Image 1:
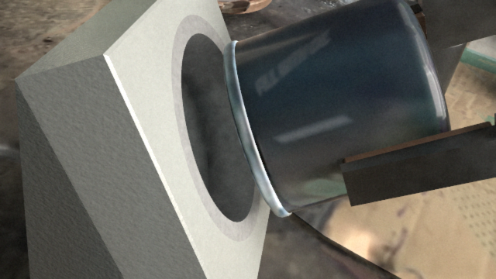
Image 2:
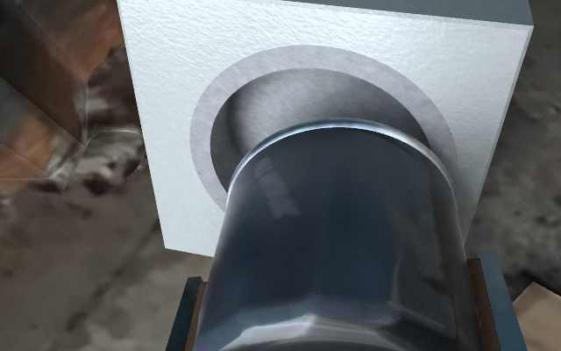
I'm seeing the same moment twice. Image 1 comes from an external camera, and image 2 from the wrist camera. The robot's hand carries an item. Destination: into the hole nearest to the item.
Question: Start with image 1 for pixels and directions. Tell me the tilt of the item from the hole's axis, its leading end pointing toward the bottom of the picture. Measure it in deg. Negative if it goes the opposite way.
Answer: 5

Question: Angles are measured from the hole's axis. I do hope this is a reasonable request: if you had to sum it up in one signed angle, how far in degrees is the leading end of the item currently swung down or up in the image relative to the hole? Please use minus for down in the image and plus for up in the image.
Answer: -5°

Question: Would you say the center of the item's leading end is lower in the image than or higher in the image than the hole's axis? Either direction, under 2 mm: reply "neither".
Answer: lower

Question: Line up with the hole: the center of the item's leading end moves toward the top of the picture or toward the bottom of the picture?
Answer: up

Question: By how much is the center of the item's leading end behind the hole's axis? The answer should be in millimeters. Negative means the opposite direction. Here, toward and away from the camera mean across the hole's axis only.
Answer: 11.3

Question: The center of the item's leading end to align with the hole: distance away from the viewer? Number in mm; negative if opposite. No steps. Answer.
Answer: -11.3

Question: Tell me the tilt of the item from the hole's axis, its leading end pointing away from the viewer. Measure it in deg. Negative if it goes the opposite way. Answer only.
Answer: -6

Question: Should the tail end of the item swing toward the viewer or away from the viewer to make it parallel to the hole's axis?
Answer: toward
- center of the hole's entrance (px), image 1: [222, 127]
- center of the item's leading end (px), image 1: [252, 131]
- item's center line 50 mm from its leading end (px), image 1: [383, 90]
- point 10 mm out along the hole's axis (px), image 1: [249, 121]
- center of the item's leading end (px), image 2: [339, 208]
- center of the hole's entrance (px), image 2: [317, 167]
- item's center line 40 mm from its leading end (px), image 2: [336, 316]
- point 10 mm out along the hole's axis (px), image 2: [311, 189]
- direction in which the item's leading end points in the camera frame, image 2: [0.10, -0.63, 0.77]
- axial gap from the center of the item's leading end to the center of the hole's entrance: 7.3 mm
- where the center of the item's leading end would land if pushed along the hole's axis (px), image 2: [343, 192]
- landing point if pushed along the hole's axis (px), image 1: [234, 135]

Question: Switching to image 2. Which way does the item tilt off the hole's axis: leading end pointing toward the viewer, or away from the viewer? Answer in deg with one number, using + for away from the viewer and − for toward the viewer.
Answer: 3

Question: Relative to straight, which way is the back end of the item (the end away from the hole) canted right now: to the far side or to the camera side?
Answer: Camera side
